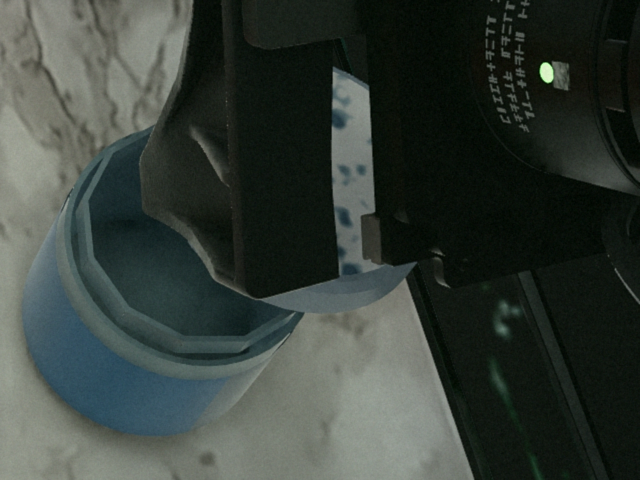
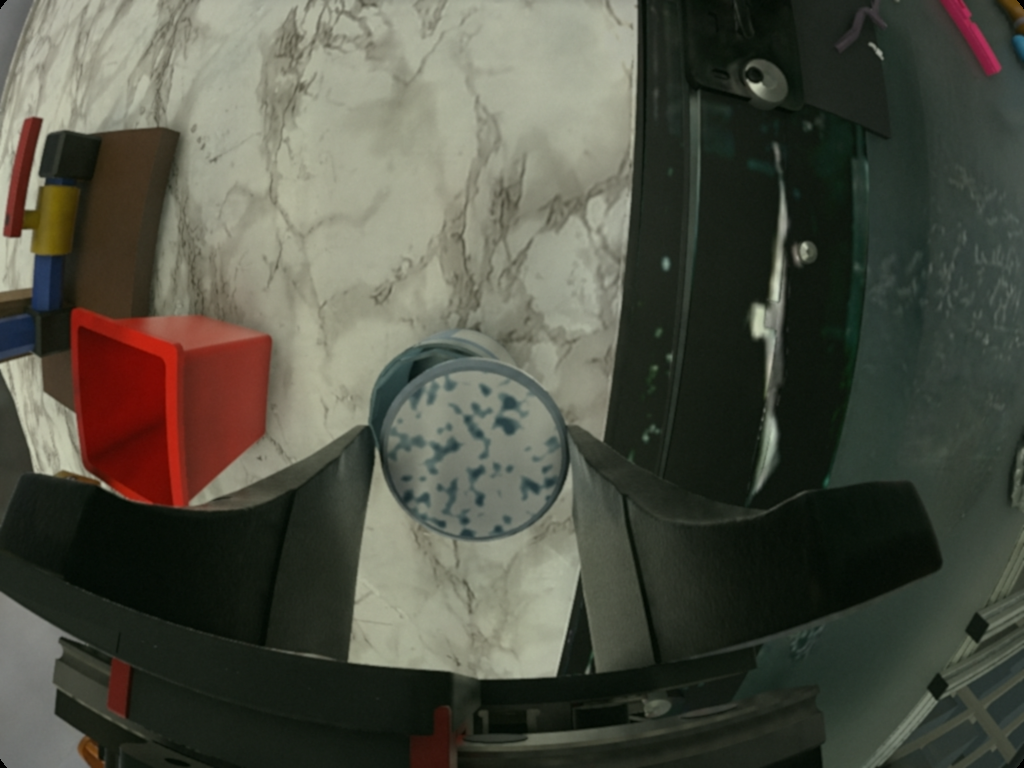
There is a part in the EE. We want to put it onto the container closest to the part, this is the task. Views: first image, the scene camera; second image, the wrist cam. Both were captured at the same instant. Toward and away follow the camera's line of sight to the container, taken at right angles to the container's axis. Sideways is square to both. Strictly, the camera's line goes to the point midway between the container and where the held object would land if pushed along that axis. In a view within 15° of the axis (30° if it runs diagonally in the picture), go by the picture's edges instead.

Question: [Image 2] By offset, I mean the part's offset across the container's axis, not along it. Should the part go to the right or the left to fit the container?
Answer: It should go to the left.
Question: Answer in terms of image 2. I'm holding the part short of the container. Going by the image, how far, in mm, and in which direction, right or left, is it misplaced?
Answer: 16.9 mm, right
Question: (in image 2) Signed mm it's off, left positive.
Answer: -16.9 mm
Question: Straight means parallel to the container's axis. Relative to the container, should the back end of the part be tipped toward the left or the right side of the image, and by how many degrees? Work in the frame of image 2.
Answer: Toward the left side, 2 degrees
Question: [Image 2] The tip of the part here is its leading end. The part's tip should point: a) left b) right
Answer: b
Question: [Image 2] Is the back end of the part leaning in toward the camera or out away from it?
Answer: toward
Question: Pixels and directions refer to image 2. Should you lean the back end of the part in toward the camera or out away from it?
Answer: away
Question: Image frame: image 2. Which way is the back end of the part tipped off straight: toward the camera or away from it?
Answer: The back end is tipped toward the camera.
